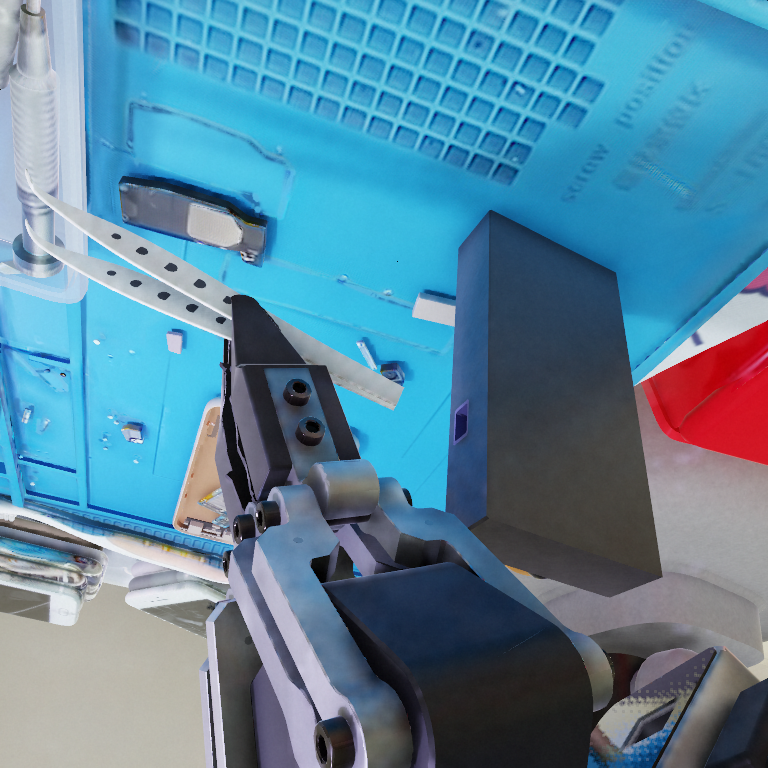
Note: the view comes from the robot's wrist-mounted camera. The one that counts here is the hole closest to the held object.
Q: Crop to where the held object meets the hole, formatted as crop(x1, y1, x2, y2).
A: crop(250, 330, 500, 580)
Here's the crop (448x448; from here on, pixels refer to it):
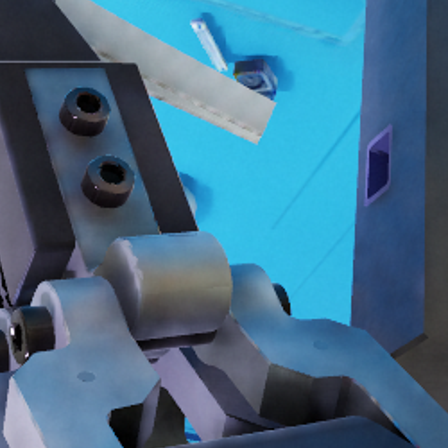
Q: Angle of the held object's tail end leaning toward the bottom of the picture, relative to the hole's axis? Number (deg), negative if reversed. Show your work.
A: Leading end at (266, 123)
20 mm back along its center line: (141, 60)
If it were straight, that would be at (139, 74)
The difference has a component of 13.9 px toward the top of the picture
At about 7.12 px/mm, that's 13.9 / 7.12 = 2.0 mm
Its tail end leans asin(2.0 / 20) = 6° that way, so its leading end points toward the bottom of the picture
Final answer: -6
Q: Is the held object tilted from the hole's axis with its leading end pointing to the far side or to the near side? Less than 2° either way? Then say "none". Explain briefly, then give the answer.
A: If it were straight, the held object would be seen about 70° from end-on
It's seen about 87° from end-on
Its tail end leans 87 - 70 = 17° to the far side, so its leading end points to the near side
Final answer: near side
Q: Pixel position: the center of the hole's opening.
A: (378, 165)
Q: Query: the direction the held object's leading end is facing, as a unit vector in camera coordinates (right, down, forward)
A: [0.89, 0.45, 0.02]
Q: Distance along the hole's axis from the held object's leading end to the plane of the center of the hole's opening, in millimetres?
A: 18.8 mm
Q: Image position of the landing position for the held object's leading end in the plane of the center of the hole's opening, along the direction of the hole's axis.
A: (378, 166)
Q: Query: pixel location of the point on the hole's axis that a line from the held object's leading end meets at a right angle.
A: (266, 122)
